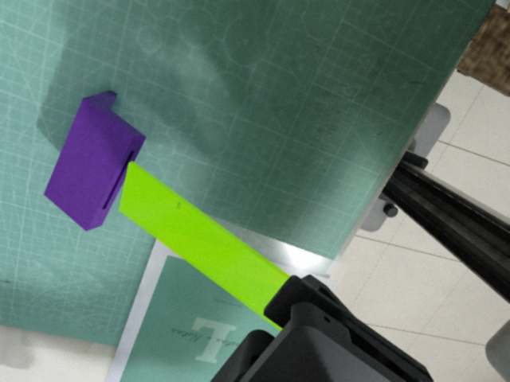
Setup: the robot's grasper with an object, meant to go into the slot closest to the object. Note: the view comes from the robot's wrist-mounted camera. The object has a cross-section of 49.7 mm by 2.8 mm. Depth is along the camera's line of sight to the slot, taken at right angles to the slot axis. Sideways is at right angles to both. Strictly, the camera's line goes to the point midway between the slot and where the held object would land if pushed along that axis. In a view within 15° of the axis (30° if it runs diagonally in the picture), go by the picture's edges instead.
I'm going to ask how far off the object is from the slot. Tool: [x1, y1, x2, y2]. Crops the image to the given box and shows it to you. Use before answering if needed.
[60, 120, 290, 350]
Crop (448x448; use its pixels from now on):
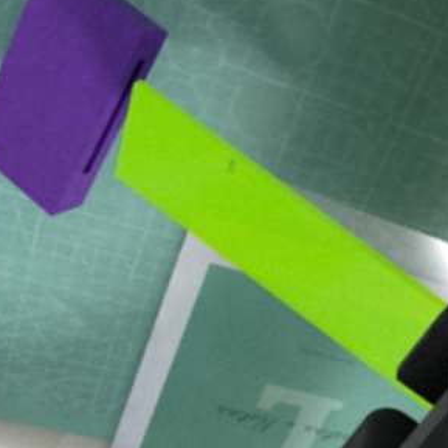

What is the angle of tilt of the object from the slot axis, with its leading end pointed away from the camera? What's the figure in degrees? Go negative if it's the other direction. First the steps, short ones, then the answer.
If it were straight, the object would be seen about 63° from end-on
It's seen about 67° from end-on
Its tail end leans 67 - 63 = 4° farther from the camera, so its leading end points closer to the camera
Answer: -4

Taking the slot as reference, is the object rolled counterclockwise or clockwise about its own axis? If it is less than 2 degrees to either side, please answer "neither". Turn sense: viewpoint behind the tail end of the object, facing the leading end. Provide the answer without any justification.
counterclockwise

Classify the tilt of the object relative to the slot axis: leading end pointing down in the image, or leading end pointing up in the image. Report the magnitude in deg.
down, 3 degrees

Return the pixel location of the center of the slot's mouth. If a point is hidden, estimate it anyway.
(112, 118)

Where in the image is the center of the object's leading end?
(126, 130)

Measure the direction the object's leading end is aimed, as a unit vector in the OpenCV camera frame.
[-0.81, -0.58, 0.06]

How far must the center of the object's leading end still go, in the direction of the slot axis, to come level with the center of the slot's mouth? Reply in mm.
6.7 mm

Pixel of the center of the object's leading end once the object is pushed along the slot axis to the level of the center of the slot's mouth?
(112, 119)

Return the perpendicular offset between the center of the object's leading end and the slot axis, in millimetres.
0.3 mm
